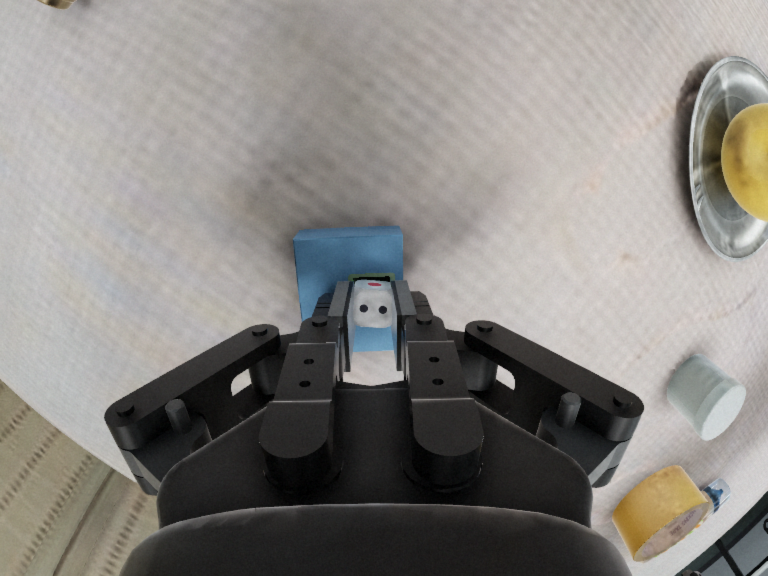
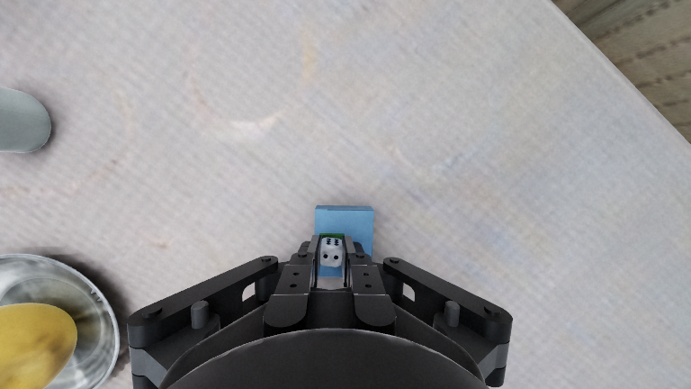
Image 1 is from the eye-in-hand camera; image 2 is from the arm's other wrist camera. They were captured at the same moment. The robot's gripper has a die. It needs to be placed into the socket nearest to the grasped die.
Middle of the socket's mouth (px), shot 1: [372, 295]
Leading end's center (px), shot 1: [372, 297]
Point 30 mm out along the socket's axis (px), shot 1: [373, 325]
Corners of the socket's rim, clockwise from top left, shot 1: [352, 277], [391, 276], [391, 311], [354, 313]
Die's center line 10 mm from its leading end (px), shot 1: [373, 305]
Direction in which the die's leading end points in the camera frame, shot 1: [-0.04, -0.27, 0.96]
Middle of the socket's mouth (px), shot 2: [331, 245]
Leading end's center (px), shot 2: [331, 247]
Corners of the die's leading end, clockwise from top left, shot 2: [322, 236], [343, 238], [340, 257], [319, 255]
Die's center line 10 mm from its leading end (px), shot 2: [331, 253]
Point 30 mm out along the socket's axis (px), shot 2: [330, 261]
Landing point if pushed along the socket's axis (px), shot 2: [331, 245]
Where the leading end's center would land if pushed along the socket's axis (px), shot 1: [372, 295]
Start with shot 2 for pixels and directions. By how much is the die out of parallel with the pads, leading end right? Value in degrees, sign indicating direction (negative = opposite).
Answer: 1
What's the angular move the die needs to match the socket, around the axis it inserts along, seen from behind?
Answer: 7 degrees counterclockwise
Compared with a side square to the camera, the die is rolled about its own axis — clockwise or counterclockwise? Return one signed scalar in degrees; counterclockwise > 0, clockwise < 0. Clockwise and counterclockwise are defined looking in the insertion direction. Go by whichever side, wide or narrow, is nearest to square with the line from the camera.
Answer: -4
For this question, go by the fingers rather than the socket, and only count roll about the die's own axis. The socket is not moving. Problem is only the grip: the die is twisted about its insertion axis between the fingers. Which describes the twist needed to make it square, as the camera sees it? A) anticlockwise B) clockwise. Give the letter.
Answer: A
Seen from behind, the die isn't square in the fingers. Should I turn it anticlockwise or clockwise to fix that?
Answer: anticlockwise
